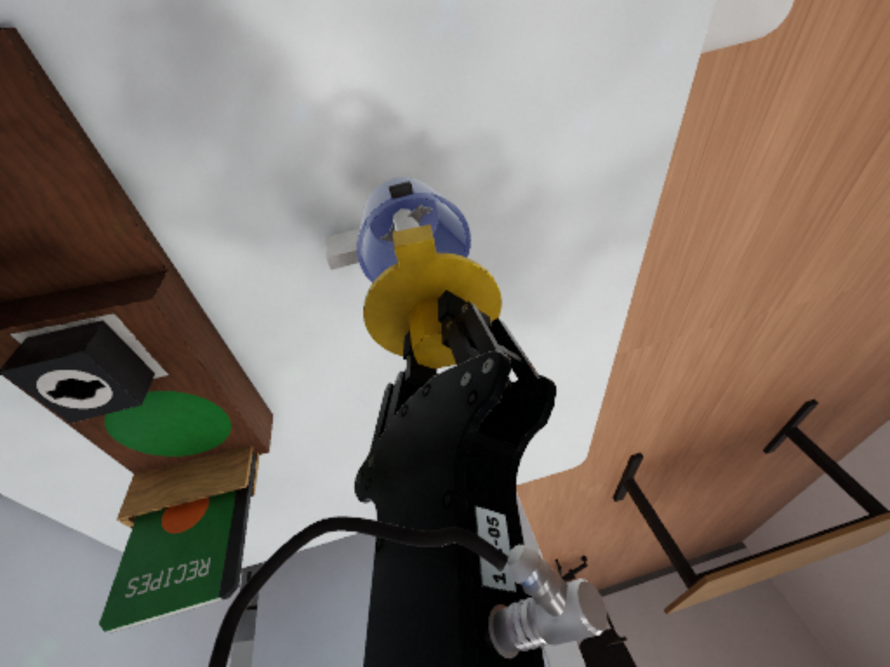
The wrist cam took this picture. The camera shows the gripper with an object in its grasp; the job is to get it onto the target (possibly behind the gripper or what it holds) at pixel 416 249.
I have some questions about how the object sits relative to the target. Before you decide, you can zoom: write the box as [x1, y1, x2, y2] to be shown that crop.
[270, 160, 540, 430]
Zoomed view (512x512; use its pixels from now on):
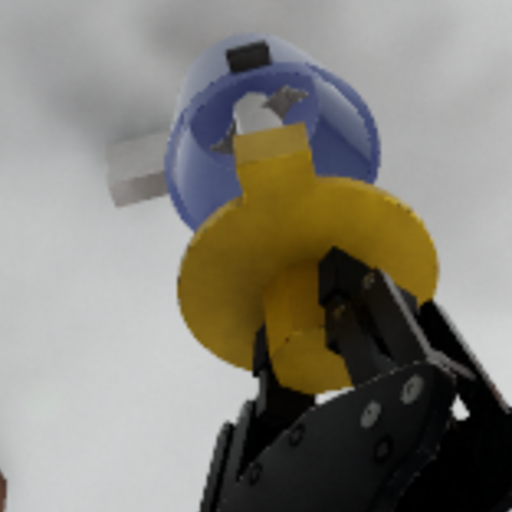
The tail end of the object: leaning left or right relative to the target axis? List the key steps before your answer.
Leading end at [305, 263]
30 mm back along its center line: [319, 343]
If it were straight, that would be at [331, 334]
The difference has a component of 14.8 px left
At about 4.07 px/mm, that's 14.8 / 4.07 = 3.6 mm
Its tail end leans asin(3.6 / 30) = 7° that way, so its leading end points right
So: Left
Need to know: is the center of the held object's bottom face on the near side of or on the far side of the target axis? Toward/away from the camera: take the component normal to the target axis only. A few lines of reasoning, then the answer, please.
Leading end at [305, 263], target at [276, 169]
Gap along the axis ≈ 41.1 mm
Pushed straight on, it lands at [277, 187]
Its miss has a component of 17.2 px to the far side
Scale that way ≈ 2.79 px/mm
Offset = 17.2 / 2.79 = 6.2 mm
So: Far side
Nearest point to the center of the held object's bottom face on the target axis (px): [305, 244]
